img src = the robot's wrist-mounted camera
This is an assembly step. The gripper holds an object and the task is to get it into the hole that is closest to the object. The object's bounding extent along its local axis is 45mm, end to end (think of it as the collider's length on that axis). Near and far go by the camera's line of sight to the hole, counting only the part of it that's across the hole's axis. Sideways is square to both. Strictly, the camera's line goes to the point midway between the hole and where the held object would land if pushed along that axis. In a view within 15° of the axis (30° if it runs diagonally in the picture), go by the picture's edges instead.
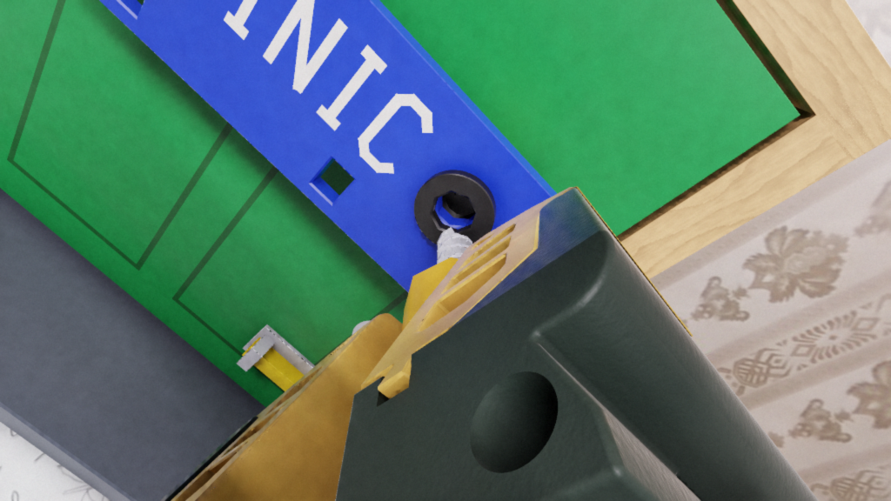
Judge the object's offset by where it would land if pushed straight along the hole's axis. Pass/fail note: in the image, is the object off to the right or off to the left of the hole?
Off to the right
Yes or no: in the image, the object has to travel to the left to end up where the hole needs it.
Yes
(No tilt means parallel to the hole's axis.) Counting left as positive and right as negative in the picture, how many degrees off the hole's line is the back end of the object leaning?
-15°
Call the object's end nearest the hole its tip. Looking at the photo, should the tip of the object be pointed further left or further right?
It should be pointed further right.
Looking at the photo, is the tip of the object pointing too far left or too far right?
It's pointing too far left.
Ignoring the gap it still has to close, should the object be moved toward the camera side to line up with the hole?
Yes
